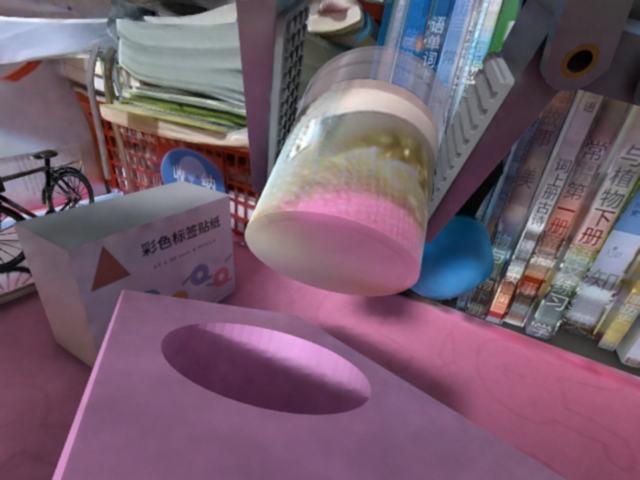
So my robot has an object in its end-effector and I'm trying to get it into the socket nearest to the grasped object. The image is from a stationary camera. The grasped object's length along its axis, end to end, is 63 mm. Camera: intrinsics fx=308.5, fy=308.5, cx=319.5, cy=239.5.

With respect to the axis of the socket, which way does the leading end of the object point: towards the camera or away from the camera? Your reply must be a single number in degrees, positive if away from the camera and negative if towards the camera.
-21

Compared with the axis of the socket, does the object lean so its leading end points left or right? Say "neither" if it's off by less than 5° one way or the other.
neither

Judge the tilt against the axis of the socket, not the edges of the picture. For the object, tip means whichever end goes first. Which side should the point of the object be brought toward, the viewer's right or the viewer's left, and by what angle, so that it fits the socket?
The viewer's right, 4°

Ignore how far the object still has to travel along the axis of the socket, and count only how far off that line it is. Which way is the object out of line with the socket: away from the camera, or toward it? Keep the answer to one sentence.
It is out of line away from the camera.

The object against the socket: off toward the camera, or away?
away

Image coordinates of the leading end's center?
(325, 264)

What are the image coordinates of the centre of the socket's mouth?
(269, 355)

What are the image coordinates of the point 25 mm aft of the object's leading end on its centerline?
(345, 197)

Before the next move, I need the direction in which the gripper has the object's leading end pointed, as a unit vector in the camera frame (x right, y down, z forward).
[-0.28, 0.86, -0.44]

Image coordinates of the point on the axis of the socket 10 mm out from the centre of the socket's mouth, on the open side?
(278, 318)

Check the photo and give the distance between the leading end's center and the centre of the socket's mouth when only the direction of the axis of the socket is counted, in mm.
27

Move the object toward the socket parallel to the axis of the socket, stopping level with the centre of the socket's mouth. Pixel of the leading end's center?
(303, 355)
